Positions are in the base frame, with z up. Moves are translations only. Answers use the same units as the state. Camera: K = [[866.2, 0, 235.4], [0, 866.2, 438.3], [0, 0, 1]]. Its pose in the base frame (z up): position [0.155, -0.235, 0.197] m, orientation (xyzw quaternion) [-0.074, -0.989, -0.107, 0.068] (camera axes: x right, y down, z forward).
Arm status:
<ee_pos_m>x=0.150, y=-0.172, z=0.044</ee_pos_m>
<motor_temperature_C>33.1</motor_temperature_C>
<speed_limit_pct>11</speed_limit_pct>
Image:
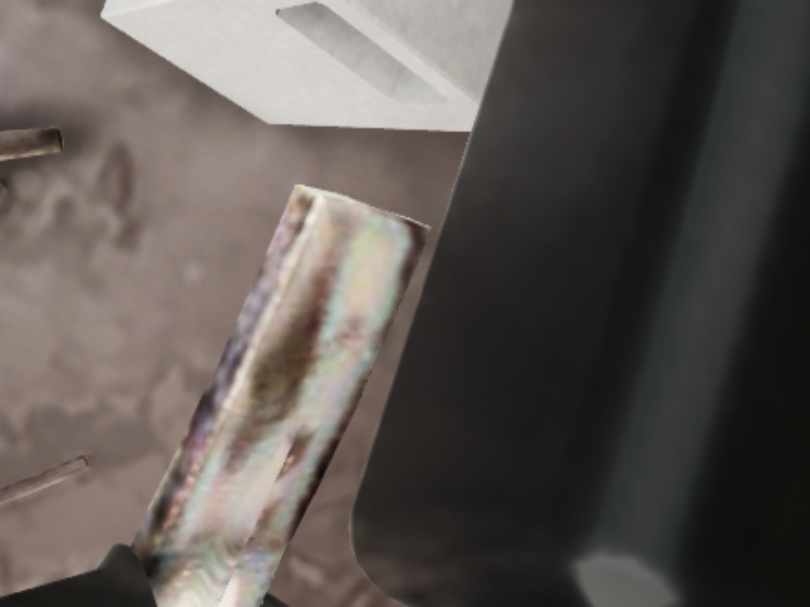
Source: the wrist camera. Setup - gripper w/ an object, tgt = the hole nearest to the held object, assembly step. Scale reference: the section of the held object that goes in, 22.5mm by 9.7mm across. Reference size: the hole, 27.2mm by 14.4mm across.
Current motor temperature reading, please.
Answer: 33.1 C

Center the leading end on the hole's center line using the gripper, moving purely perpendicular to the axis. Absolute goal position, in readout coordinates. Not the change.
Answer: x=0.158, y=-0.177, z=0.044
